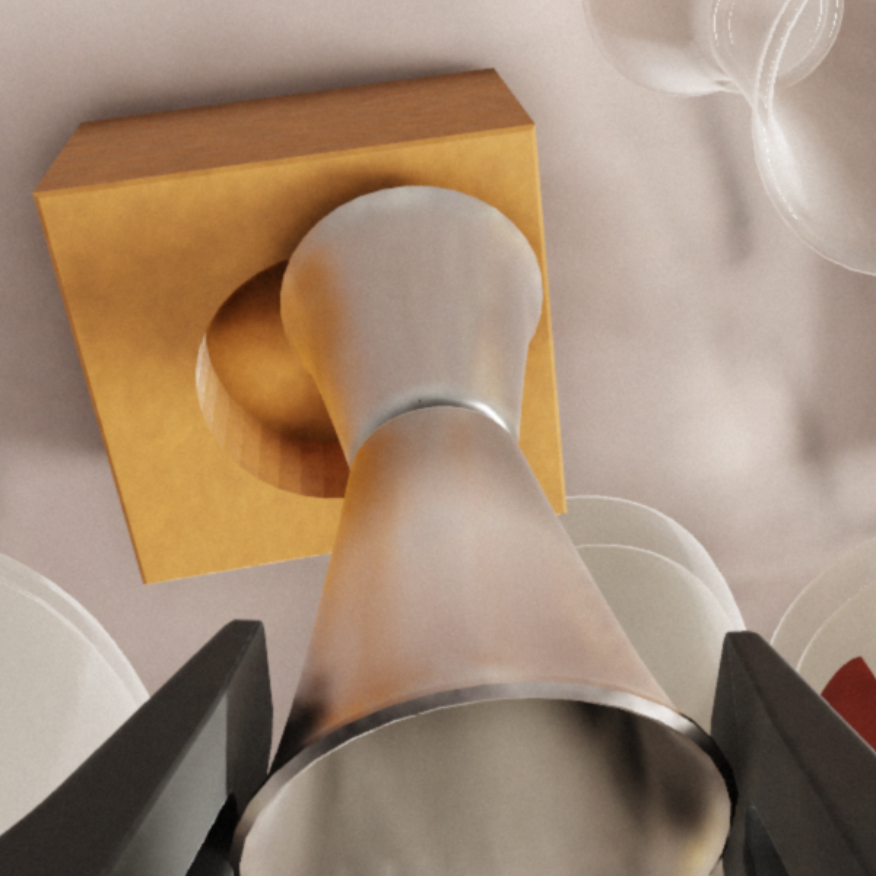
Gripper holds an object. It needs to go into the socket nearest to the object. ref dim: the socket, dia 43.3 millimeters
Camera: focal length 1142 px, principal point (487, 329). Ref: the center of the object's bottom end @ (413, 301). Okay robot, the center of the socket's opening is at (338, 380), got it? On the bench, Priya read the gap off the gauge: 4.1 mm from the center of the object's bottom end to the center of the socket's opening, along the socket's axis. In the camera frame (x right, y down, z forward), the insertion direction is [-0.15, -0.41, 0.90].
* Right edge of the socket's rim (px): (475, 361)
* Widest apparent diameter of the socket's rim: 279 px
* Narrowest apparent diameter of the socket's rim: 246 px
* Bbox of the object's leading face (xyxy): [280, 184, 541, 406]
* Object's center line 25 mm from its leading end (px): (427, 403)
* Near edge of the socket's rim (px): (318, 251)
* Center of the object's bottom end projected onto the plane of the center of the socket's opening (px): (410, 291)
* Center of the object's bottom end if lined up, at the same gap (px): (339, 392)
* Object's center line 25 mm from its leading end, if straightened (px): (430, 377)
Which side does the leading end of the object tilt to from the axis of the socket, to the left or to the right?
Right
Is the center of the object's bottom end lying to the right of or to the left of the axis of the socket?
Right
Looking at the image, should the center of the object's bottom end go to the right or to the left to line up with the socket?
Left
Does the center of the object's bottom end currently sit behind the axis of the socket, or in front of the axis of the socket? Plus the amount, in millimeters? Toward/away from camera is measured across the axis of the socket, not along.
13.3 mm in front
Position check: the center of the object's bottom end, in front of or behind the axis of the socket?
In front
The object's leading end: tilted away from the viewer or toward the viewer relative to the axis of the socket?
Toward
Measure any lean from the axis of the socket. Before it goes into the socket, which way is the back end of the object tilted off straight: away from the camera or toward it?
The back end is tilted 9° away from the camera.
